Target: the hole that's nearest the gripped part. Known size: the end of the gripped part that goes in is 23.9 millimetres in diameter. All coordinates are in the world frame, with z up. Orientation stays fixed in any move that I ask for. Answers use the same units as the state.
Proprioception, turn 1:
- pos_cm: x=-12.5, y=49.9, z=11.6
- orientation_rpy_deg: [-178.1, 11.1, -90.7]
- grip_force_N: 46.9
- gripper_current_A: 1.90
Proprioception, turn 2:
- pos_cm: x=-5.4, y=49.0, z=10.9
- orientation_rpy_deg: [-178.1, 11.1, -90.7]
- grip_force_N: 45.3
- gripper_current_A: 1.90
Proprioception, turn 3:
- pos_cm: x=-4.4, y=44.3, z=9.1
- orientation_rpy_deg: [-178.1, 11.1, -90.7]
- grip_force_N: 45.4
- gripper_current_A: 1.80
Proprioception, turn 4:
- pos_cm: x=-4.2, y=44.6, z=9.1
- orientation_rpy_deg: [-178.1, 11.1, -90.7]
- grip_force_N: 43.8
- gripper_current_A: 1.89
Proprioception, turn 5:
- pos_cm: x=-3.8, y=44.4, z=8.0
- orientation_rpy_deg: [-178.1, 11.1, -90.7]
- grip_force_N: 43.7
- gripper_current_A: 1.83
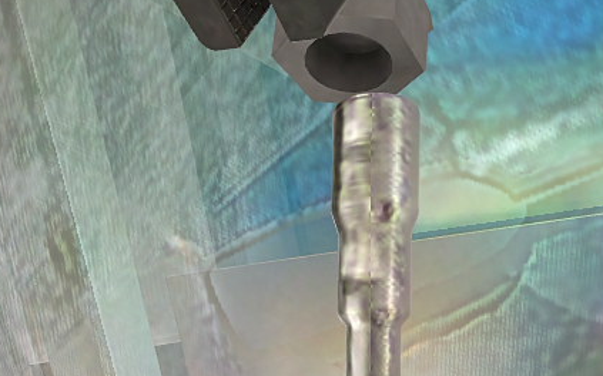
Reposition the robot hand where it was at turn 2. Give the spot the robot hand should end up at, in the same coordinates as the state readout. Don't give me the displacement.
x=-5.4, y=49.0, z=10.9

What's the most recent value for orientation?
[-178.1, 11.1, -90.7]

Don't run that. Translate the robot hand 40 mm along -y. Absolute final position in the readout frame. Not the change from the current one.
x=-3.8, y=40.4, z=8.0
